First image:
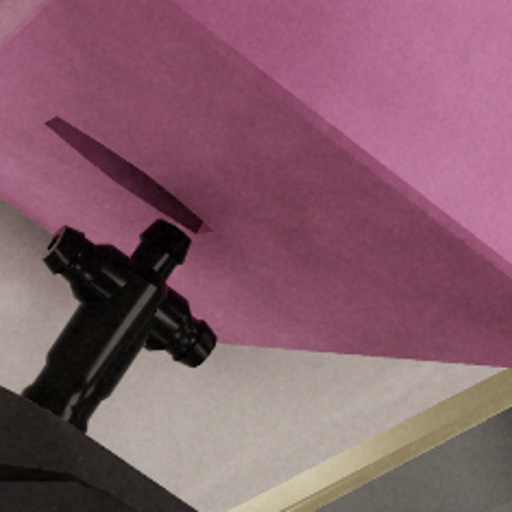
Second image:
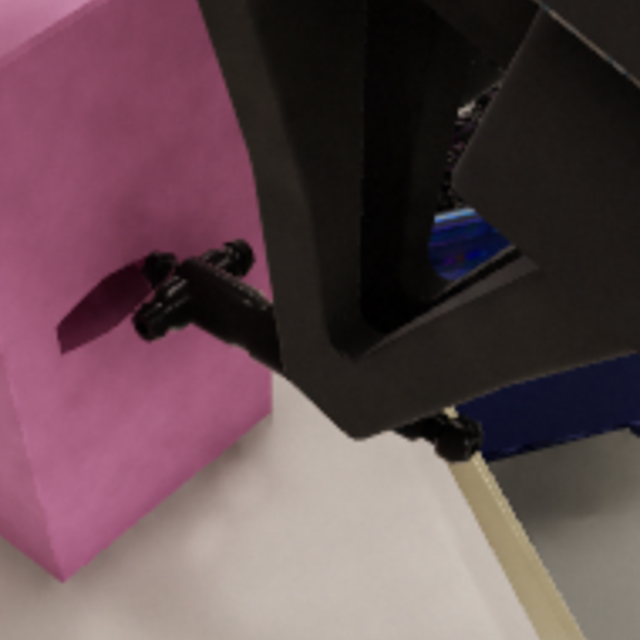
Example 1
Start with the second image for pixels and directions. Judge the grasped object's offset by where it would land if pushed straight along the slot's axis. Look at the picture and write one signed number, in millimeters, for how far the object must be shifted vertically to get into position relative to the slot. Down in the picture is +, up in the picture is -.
+7 mm
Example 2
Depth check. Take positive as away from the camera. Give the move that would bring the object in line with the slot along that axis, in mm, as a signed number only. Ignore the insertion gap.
-2
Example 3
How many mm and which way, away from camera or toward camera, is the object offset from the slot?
2 mm away from the camera.
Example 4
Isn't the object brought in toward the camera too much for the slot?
No
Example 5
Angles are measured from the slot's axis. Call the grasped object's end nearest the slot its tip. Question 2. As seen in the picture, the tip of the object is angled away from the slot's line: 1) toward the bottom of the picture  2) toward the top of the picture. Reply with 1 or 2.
2
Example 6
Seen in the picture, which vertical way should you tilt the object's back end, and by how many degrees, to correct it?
Up, 2°
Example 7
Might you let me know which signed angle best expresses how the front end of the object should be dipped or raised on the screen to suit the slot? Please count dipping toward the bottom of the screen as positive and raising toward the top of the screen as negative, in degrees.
+2°
